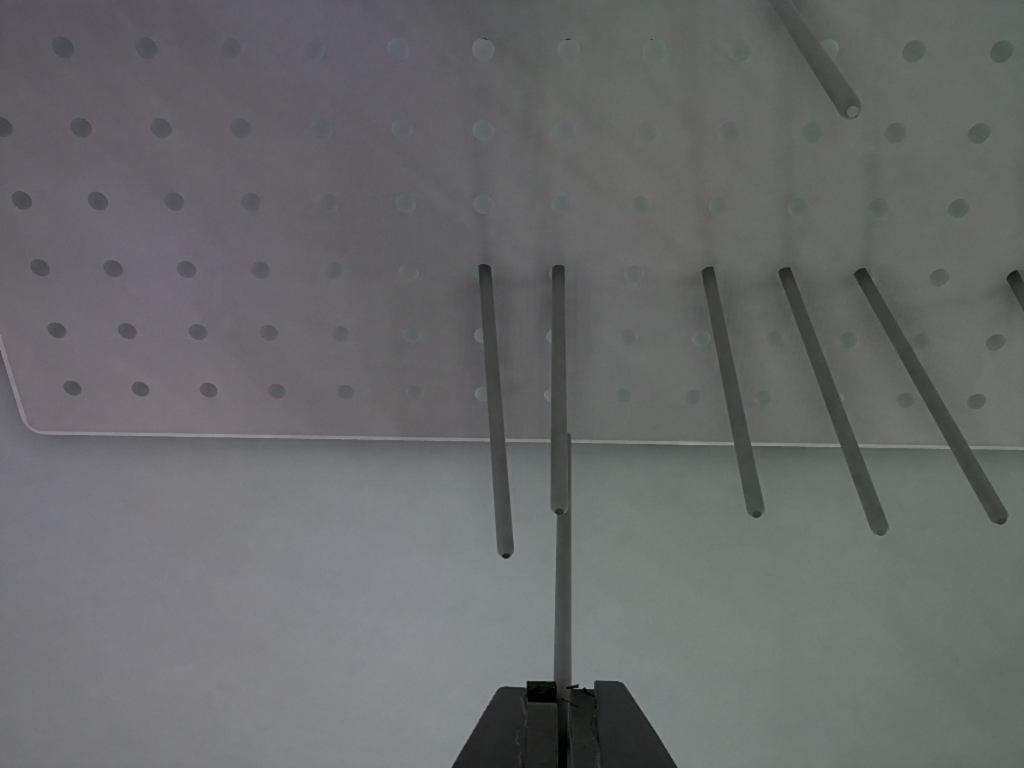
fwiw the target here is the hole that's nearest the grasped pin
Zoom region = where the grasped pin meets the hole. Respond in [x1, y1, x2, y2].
[430, 300, 720, 590]
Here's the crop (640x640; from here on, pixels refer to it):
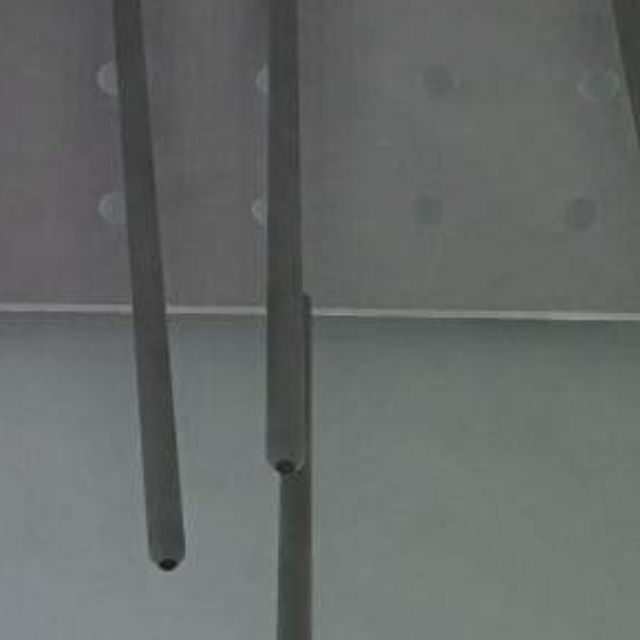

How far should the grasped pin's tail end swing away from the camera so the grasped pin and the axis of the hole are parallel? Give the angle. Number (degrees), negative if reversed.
+6.3

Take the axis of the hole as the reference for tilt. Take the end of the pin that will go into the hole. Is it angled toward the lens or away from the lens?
Away from the lens

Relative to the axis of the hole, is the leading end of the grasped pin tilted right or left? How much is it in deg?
Right, 0.7 deg

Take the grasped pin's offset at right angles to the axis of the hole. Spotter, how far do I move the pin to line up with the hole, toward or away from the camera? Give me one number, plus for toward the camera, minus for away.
-2.3 mm

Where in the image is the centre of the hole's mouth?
[272, 209]

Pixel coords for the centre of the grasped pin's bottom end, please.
[297, 298]

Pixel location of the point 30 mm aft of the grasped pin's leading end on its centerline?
[294, 618]

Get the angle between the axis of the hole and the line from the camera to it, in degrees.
34.9 deg

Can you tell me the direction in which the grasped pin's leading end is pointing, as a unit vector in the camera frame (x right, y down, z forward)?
[0.05, -0.47, 0.88]

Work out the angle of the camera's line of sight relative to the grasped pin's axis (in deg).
30.7 deg

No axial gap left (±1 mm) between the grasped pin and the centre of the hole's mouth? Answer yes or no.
No

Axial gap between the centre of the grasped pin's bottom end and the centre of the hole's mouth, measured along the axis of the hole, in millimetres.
12.6 mm

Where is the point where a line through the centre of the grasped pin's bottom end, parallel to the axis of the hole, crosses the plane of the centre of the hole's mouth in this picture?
[296, 179]

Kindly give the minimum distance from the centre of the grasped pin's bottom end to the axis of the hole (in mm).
2.8 mm
